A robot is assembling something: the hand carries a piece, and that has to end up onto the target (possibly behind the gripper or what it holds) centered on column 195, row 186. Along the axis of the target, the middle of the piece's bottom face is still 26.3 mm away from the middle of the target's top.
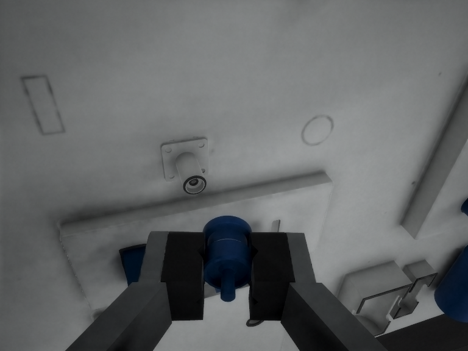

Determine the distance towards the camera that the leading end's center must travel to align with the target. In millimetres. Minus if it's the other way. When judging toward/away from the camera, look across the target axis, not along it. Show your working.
Leading end at (227, 233), target at (195, 186)
Gap along the axis ≈ 26.3 mm
Pushed straight on, it lands at (205, 178)
Its miss has a component of 3.1 px nearer to the camera
Scale that way ≈ 2.14 px/mm
Offset = 3.1 / 2.14 = 1.4 mm
So: -1.4

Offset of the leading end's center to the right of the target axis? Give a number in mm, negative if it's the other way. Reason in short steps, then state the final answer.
Leading end at (227, 233), target at (195, 186)
Gap along the axis ≈ 26.3 mm
Pushed straight on, it lands at (205, 178)
Its miss has a component of 12.0 px to the right
Scale that way ≈ 2.86 px/mm
Offset = 12.0 / 2.86 = 4.2 mm
So: +4.2

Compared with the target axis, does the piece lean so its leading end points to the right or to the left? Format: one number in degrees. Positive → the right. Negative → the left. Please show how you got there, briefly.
Leading end at (227, 233)
20 mm back along its center line: (227, 290)
If it were straight, that would be at (250, 290)
The difference has a component of 21.2 px to the left
At about 4.03 px/mm, that's 21.2 / 4.03 = 5.3 mm
Its tail end leans asin(5.3 / 20) = 15° that way, so its leading end points to the right
So: +15

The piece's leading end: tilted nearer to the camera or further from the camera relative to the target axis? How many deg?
8 degrees further

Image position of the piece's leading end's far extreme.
(232, 250)

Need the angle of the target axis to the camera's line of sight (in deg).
42

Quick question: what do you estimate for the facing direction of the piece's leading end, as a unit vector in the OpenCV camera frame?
[-0.02, -0.57, 0.82]

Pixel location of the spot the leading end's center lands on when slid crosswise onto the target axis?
(215, 241)

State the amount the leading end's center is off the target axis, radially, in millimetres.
4.4
